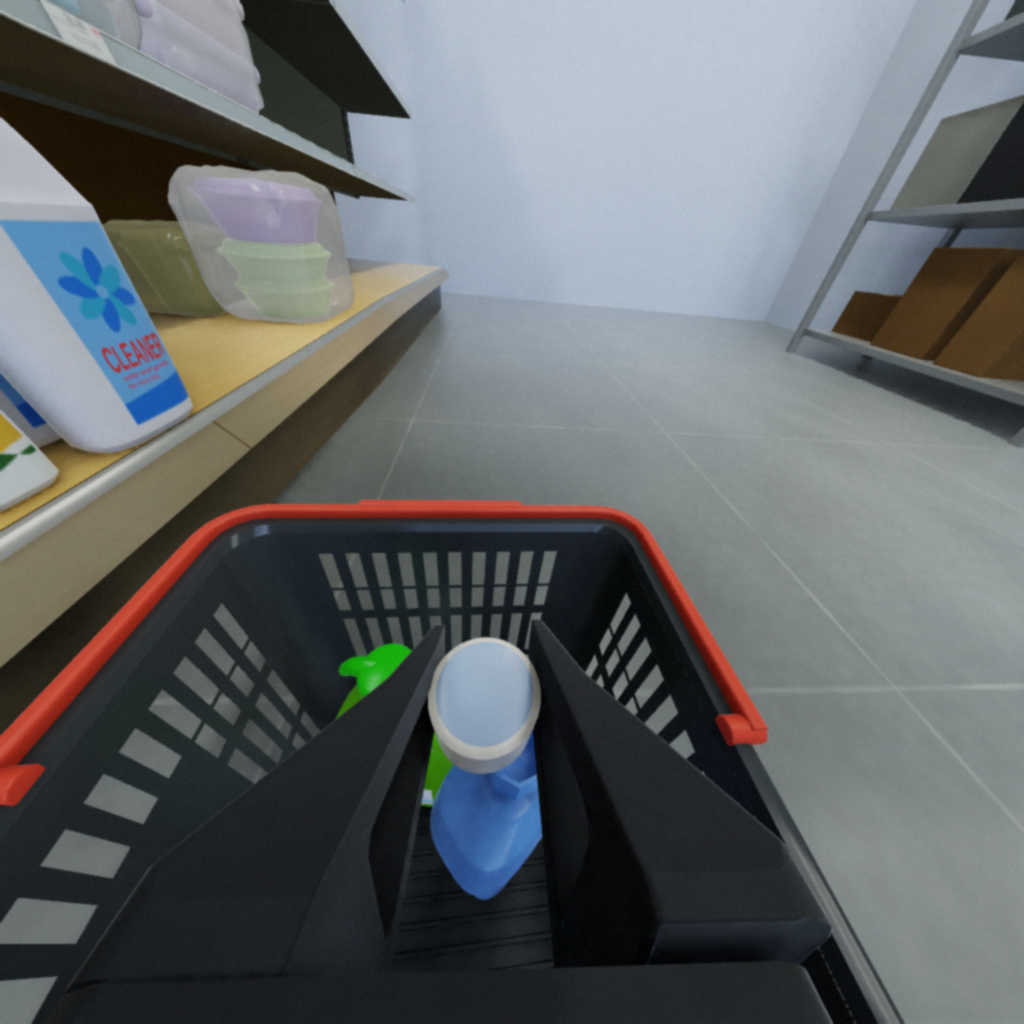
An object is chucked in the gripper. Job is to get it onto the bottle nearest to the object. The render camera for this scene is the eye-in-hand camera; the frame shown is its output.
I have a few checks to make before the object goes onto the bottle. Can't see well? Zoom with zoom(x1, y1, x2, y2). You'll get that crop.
zoom(350, 620, 590, 860)
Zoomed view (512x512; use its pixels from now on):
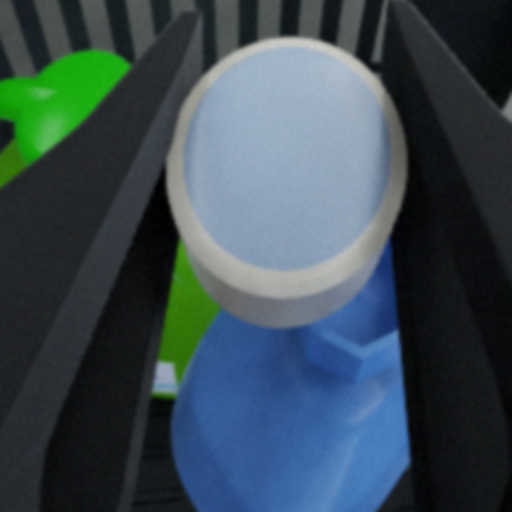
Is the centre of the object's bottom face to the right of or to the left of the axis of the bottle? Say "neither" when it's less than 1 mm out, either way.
left
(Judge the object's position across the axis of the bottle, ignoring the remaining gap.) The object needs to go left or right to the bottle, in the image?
Right
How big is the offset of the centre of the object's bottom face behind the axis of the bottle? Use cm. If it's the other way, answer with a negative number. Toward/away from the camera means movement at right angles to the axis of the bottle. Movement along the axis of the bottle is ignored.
-0.41
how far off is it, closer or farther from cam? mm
closer, 4.1 mm
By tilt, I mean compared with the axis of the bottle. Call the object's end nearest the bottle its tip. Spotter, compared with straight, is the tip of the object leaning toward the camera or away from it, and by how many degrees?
Away from the camera, 5°
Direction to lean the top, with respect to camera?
Away from the camera.
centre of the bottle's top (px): [360, 271]
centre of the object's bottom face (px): [286, 200]
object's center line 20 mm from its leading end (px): [288, 151]
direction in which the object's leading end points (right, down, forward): [-0.07, 0.72, 0.69]
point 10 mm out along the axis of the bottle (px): [366, 251]
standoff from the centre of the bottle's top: 3.51 cm
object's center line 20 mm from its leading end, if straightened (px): [290, 136]
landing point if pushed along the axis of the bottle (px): [282, 282]
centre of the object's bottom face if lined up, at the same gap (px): [381, 189]
